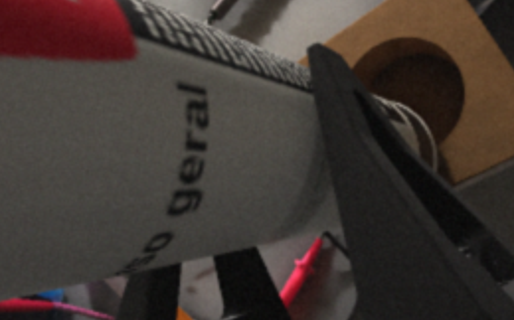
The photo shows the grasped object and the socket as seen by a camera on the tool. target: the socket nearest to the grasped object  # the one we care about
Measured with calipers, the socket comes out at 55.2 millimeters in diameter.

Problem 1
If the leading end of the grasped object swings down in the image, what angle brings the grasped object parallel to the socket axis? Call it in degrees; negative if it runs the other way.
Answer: 1
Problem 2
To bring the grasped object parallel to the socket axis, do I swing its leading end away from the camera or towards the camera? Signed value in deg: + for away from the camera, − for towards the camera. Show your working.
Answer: Leading end at (377, 159)
50 mm back along its center line: (327, 154)
If it were straight, that would be at (334, 154)
The difference has a component of 6.6 px away from the camera
At about 2.58 px/mm, that's 6.6 / 2.58 = 2.6 mm
Its rear end leans asin(2.6 / 50) = 3° that way, so its leading end points towards the camera
So: 3
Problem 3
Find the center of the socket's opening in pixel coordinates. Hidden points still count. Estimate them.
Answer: (400, 96)
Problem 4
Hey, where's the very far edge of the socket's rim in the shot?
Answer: (346, 80)
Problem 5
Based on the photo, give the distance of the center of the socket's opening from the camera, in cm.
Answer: 21.4 cm
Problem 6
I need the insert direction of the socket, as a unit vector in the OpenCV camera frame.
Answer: [0.48, 0.10, 0.87]
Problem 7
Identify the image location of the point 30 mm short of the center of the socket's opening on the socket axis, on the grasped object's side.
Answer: (379, 84)
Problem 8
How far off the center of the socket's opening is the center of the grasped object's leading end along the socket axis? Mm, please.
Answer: Hard to tell at this size: probably 0 to 7 mm. A closer look would settle it.
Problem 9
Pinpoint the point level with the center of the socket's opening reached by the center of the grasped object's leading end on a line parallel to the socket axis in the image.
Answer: (379, 160)
